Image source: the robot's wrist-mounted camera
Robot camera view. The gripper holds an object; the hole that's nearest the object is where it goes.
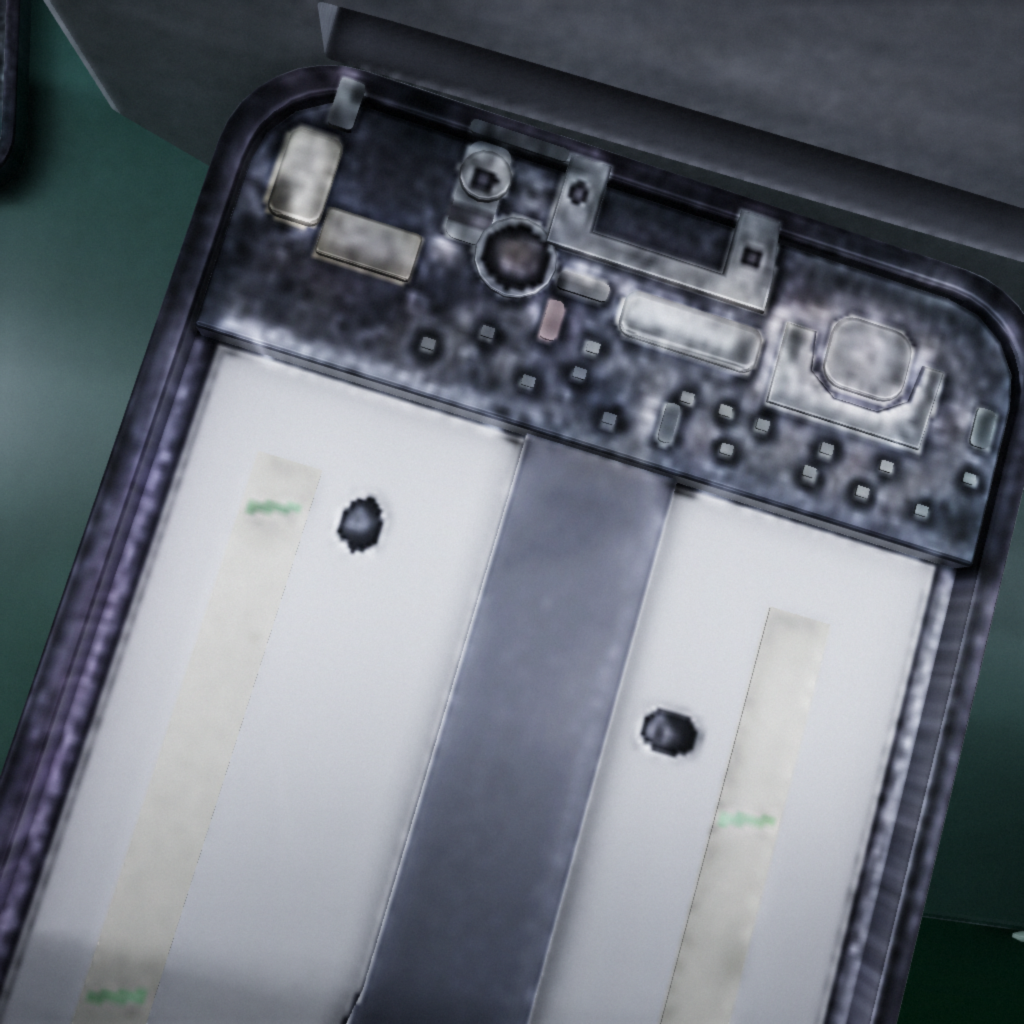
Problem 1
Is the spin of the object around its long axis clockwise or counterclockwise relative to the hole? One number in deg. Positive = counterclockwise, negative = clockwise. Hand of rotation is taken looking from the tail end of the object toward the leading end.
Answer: 0

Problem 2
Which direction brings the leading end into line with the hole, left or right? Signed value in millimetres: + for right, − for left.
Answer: 7.4

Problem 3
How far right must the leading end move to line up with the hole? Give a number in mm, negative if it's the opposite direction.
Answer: 7.4
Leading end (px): (663, 185)

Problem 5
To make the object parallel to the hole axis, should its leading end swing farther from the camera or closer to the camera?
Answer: Closer

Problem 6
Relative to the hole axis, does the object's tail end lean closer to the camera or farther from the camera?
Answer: Closer
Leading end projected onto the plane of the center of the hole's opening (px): (673, 146)
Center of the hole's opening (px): (756, 157)
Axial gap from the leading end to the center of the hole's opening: 3.8 mm

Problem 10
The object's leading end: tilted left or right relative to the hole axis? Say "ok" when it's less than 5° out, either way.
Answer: ok

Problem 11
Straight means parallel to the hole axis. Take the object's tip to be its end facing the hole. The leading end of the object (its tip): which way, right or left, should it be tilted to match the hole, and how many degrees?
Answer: Left, 2°
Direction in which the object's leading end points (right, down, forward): [0.28, -0.95, 0.12]
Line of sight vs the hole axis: 67°

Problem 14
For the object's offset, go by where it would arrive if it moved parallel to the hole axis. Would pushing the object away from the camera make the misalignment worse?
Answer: Yes
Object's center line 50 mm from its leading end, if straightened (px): (526, 728)
